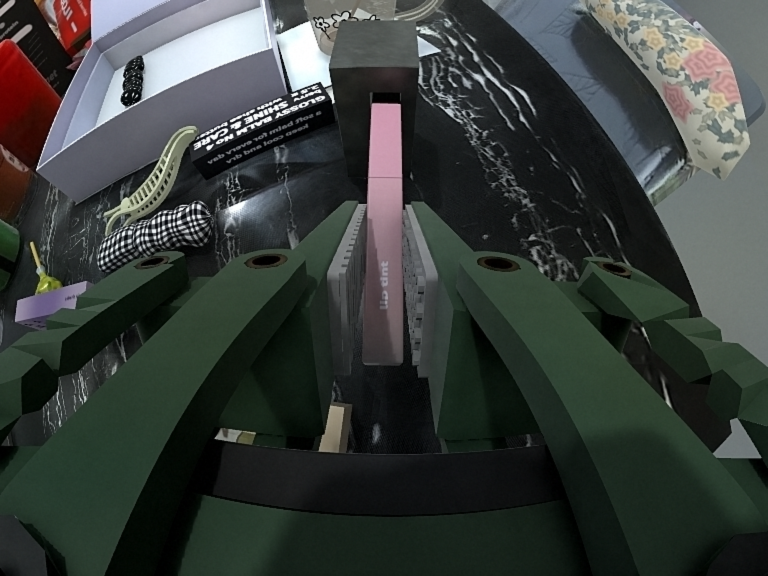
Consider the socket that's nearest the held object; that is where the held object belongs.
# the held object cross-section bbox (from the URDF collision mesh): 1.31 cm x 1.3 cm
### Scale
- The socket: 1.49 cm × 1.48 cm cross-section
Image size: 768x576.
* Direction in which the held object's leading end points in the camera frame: [0.01, -0.96, 0.28]
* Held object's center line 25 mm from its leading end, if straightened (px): (384, 152)
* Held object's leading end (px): (386, 112)
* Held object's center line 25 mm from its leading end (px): (385, 152)
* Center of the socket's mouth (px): (385, 103)
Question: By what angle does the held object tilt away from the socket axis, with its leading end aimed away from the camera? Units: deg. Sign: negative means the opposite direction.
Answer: -1
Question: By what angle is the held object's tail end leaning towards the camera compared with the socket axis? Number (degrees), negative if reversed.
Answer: -1
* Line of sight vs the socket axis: 42°
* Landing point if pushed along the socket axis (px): (386, 96)
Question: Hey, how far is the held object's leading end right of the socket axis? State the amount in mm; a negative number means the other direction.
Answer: 0.5
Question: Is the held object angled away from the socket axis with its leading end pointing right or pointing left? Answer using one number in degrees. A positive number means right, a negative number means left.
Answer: -1
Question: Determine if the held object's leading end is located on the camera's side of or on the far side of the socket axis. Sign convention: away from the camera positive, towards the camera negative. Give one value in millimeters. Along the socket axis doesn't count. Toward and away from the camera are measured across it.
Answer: -4.7
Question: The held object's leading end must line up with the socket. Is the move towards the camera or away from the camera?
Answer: Away
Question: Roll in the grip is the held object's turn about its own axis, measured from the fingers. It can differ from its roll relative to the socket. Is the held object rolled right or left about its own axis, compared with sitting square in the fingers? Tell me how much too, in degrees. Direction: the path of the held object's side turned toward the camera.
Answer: 0°
